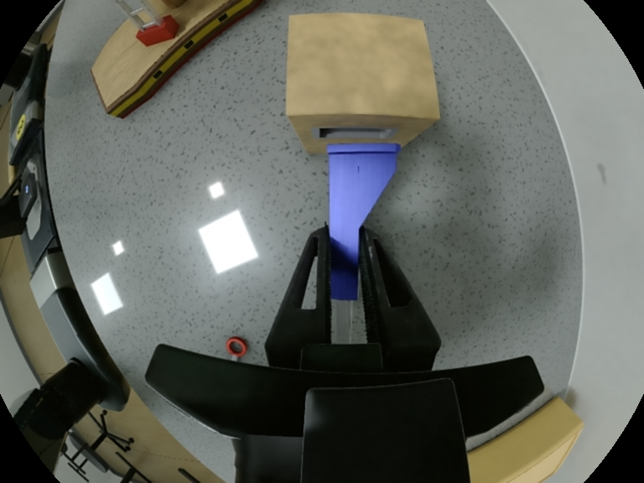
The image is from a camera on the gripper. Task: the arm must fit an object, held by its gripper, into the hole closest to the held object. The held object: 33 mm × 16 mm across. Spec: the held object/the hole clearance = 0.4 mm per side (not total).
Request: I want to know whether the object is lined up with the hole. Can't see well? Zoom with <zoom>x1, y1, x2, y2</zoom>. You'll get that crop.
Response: <zoom>200, 20, 570, 390</zoom>
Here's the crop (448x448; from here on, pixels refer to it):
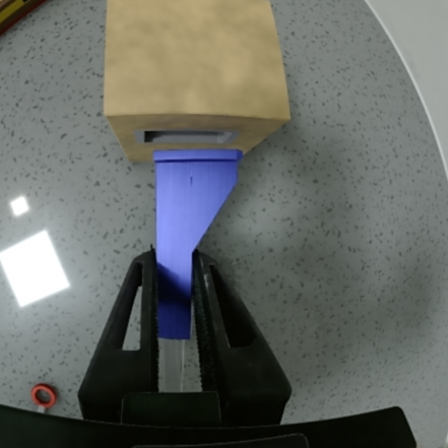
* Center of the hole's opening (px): (186, 136)
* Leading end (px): (198, 153)
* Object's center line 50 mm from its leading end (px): (198, 280)
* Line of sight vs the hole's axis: 74 degrees
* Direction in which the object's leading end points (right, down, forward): [-0.01, -0.99, -0.16]
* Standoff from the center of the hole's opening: 7 mm
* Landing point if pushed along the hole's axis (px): (198, 135)
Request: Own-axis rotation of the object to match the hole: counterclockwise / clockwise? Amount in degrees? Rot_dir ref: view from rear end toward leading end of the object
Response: Clockwise, 11 degrees
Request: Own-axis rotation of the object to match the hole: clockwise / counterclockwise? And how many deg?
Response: Clockwise, 11 degrees
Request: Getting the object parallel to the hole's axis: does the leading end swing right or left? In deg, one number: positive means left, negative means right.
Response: 0
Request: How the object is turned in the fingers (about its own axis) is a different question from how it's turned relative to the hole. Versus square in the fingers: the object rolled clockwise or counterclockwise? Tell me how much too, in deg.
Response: Counterclockwise, 11 degrees
